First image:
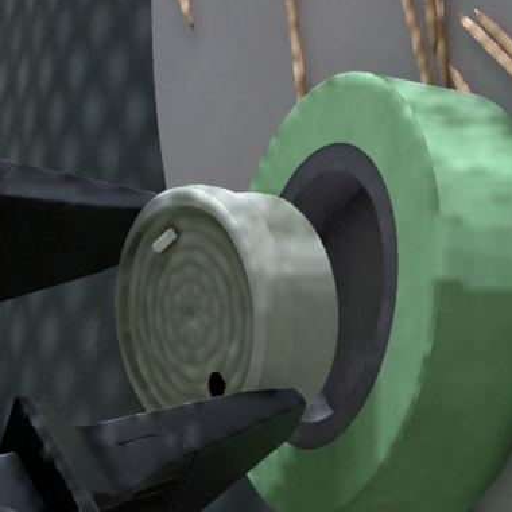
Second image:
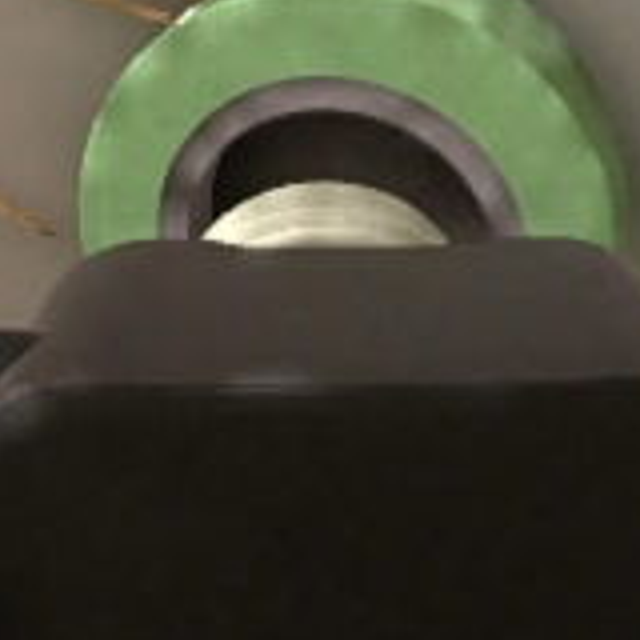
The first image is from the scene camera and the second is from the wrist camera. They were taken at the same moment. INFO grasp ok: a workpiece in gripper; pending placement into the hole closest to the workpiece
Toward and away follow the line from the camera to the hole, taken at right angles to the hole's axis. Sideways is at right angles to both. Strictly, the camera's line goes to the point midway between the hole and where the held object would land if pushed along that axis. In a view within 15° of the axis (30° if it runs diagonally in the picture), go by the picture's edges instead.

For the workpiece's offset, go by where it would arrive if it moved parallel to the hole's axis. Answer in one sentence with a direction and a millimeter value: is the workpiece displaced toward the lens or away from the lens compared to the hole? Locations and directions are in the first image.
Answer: It is displaced 3.4 mm away from the lens.
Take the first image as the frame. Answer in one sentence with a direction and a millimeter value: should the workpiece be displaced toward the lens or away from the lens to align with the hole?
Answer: It should be displaced 3.4 mm toward the lens.
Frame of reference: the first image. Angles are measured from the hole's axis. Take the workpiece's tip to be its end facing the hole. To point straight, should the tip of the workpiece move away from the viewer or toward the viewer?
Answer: toward
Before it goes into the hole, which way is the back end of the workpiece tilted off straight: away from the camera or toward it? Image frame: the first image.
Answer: The back end is tilted 12.0° toward the camera.
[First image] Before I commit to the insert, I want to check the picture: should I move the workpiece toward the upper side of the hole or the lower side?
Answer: Move it toward the upper side in the picture.
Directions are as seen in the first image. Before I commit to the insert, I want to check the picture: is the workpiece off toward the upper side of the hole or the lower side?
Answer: It's off toward the lower side in the picture.
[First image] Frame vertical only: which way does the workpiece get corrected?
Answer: Toward the top
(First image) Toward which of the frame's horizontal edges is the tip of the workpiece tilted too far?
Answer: Toward the top edge
